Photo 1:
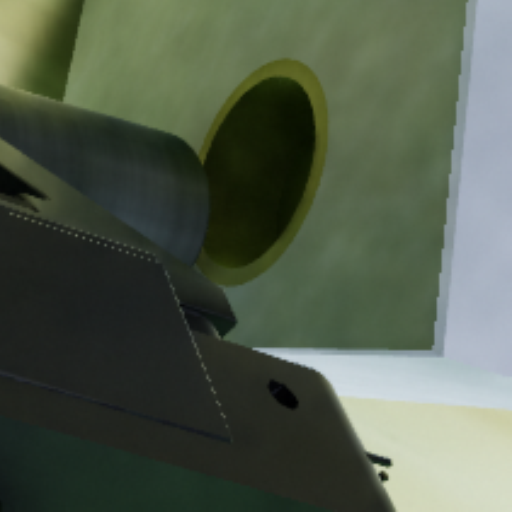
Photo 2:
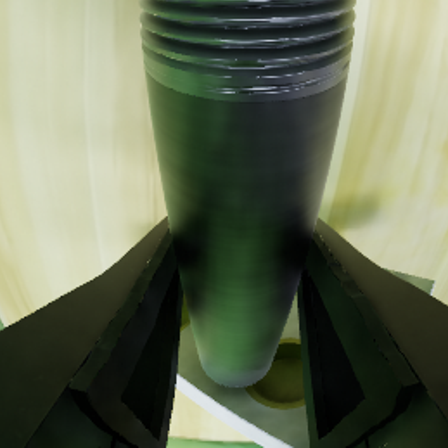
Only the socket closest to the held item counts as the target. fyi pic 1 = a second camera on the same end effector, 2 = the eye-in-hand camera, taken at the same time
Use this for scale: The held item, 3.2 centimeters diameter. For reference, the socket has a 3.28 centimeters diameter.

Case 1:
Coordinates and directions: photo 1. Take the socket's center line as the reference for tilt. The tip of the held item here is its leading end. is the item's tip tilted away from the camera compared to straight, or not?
yes
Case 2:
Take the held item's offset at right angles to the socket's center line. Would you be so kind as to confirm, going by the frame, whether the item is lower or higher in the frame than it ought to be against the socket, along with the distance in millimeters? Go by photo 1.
Lower, 12.8 mm
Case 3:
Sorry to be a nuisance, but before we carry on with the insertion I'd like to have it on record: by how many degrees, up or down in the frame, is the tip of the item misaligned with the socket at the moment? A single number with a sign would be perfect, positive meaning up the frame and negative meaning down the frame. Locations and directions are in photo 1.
+1.6°
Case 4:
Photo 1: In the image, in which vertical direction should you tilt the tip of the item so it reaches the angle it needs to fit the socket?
Down
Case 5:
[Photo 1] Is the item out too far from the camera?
Yes
